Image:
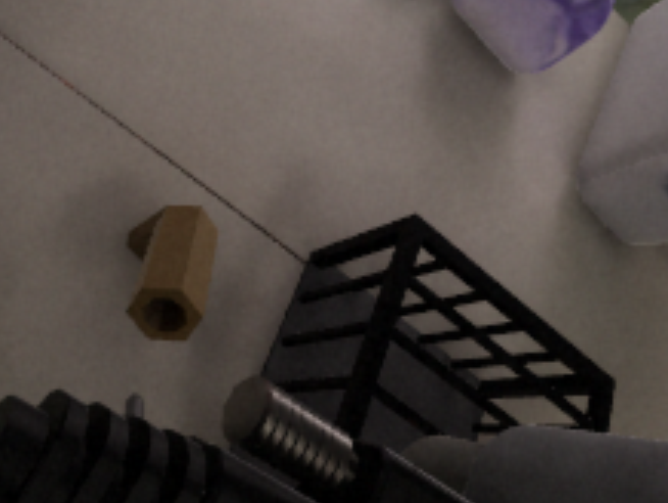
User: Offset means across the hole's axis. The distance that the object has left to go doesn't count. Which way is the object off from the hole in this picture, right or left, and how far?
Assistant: Left, 2.1 mm
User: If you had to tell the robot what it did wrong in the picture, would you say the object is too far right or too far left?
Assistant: I'd say it's too far left.
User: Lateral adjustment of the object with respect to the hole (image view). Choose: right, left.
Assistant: Right
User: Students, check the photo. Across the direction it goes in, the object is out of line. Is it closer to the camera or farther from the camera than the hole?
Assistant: Farther
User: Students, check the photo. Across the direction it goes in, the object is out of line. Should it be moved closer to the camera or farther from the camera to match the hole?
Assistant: Closer
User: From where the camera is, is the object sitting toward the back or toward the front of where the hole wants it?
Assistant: back
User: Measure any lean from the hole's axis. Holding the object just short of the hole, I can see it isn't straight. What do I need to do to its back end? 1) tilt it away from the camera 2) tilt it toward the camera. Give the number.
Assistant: 1
